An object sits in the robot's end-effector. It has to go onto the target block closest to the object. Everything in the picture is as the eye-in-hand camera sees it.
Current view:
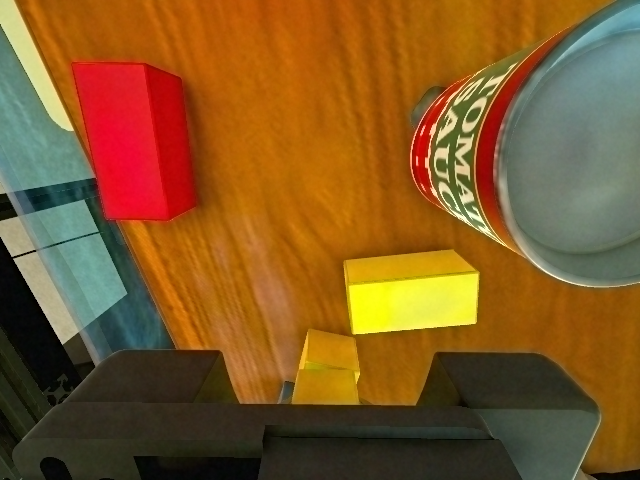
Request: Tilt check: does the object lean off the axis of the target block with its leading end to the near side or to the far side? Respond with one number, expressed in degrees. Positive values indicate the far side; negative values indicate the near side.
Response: 13

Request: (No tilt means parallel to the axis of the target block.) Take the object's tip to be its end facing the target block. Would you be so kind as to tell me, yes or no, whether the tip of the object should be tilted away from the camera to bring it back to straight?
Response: No

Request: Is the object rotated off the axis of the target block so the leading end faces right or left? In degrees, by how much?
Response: 0°

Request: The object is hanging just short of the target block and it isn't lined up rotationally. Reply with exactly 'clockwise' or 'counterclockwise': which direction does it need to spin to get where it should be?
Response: clockwise

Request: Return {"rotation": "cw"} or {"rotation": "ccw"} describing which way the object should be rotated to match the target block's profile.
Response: {"rotation": "cw"}

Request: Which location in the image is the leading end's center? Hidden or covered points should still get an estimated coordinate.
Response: (326, 396)

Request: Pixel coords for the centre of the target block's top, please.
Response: (326, 388)

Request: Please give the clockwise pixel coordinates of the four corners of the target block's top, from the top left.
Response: (305, 361), (361, 372), (347, 414), (294, 404)

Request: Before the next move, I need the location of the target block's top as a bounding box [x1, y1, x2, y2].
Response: [294, 361, 361, 414]

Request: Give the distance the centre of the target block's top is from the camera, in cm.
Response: 17.8 cm

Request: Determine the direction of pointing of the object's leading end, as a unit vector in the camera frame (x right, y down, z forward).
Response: [0.02, -0.11, 0.99]

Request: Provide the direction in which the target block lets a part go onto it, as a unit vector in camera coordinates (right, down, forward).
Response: [0.02, -0.32, 0.95]

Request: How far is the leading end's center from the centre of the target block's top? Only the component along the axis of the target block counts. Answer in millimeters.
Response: 5 mm

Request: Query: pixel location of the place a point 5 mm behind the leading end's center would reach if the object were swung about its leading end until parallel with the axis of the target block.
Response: (326, 404)

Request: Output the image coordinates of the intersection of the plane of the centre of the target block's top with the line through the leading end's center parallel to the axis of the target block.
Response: (326, 388)
